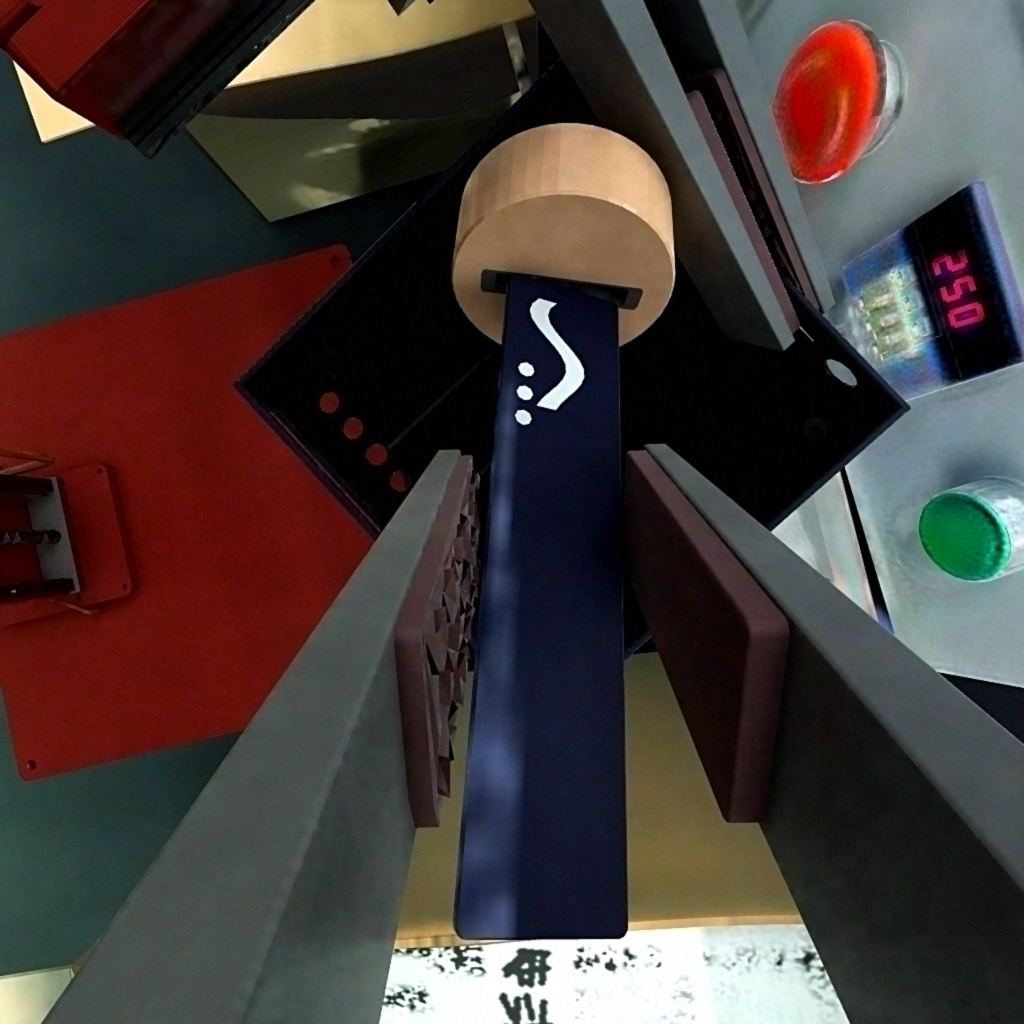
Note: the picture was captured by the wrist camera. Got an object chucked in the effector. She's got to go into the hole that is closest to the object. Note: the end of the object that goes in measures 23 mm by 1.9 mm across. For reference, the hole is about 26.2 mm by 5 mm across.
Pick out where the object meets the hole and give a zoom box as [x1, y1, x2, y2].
[310, 200, 880, 770]
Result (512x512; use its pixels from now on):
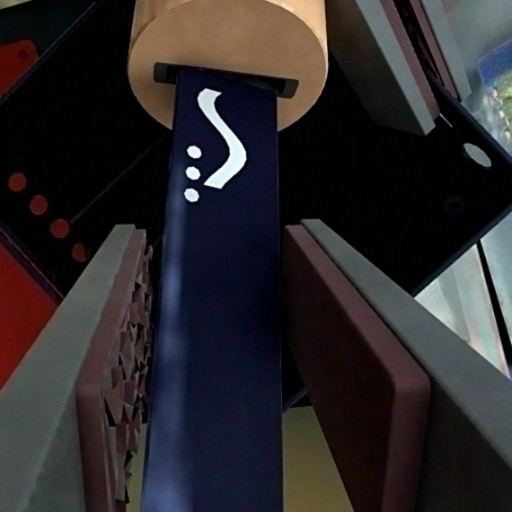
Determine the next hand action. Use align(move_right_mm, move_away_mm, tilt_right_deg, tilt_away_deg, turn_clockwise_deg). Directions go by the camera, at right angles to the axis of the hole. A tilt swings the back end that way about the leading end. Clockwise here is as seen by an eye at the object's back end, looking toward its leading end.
align(-0.5, 0.3, -1, 1, -13)
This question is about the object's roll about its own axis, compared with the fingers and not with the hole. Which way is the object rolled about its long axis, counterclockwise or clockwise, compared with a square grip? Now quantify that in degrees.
20 degrees clockwise
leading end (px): (228, 80)
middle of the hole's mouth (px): (225, 80)
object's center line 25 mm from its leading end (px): (225, 175)
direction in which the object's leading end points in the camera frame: [0.06, -0.91, 0.41]
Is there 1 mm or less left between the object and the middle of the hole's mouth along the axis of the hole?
yes
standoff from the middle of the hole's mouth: 0 mm
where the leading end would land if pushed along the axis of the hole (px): (228, 79)
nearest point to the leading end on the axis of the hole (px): (225, 81)
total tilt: 1 degree
